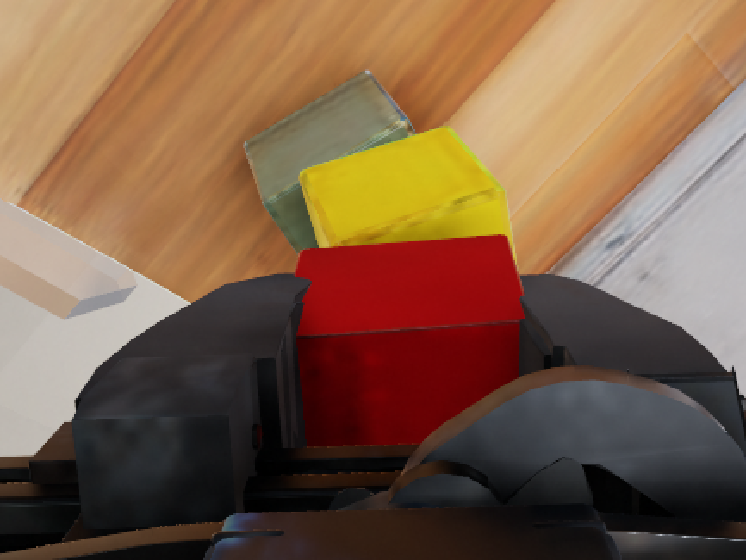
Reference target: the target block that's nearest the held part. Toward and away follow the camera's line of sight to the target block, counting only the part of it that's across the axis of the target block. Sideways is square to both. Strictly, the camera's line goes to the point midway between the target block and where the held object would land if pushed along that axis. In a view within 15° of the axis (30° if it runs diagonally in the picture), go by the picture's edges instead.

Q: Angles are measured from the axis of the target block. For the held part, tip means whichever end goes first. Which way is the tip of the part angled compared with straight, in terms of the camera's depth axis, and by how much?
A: Away from the camera, 14°
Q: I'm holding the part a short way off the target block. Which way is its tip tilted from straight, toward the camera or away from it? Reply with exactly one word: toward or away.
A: away
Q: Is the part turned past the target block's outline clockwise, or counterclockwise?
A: clockwise
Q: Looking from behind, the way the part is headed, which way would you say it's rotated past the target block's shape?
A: Clockwise.
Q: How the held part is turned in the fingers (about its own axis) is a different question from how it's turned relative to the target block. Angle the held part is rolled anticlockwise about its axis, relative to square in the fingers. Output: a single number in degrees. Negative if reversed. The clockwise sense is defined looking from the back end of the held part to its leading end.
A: 3
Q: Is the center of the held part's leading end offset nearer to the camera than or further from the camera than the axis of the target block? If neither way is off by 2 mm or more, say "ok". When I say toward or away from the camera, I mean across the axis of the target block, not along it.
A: Nearer
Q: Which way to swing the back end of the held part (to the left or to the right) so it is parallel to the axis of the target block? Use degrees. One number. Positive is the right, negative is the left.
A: 11
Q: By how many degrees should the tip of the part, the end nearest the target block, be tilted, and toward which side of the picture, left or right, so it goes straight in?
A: 11° to the left
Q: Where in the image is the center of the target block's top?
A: [436, 292]
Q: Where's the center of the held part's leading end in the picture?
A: [410, 329]
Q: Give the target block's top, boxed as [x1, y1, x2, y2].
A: [330, 187, 530, 388]
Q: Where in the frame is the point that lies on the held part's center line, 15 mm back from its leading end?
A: [411, 378]
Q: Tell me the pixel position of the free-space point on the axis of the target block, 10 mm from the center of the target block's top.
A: [456, 324]
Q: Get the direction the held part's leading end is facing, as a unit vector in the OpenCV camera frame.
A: [0.00, -0.42, 0.91]
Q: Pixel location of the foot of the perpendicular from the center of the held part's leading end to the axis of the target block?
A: [463, 336]
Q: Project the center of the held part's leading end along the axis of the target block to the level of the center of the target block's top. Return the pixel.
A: [387, 285]
